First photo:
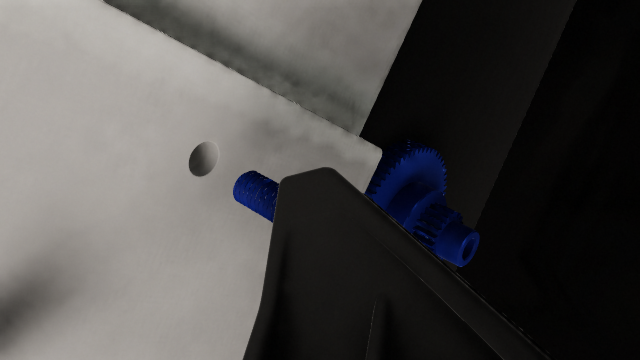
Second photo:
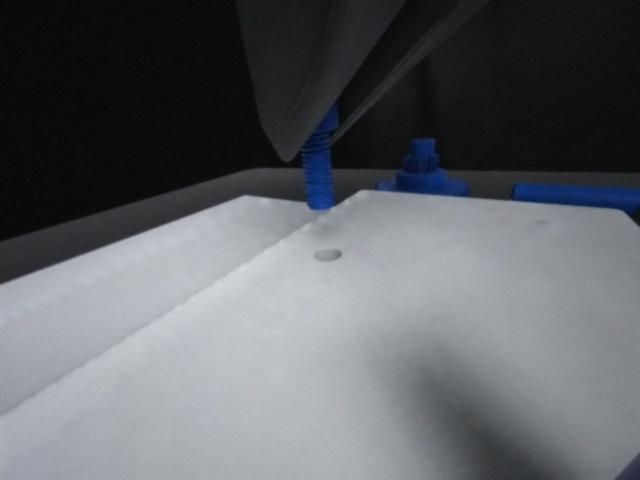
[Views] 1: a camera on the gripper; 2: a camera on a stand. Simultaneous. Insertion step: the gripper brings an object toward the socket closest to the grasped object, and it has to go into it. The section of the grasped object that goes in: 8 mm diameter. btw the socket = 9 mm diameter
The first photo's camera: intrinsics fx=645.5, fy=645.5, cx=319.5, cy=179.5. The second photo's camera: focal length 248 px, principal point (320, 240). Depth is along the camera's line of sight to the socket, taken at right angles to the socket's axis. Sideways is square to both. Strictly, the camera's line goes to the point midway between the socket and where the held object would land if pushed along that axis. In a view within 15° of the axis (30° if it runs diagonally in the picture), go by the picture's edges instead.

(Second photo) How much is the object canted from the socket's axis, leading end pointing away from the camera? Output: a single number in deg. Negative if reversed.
0.2
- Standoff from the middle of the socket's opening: 17.5 mm
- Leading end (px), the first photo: (246, 186)
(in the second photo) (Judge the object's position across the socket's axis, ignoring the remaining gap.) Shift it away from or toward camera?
Away
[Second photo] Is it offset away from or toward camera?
Toward
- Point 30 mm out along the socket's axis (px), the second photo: (319, 160)
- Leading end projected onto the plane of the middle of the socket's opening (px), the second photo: (325, 256)
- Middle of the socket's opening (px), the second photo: (327, 254)
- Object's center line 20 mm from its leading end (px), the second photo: (313, 131)
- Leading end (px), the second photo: (320, 205)
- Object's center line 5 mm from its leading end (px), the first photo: (260, 194)
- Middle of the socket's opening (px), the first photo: (204, 159)
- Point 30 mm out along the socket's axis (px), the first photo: (290, 207)
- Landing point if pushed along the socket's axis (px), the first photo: (198, 159)
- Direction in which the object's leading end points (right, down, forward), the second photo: [0.09, 0.89, 0.45]
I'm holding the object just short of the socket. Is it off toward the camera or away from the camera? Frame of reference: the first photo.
It's off toward the camera.
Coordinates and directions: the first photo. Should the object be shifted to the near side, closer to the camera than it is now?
No
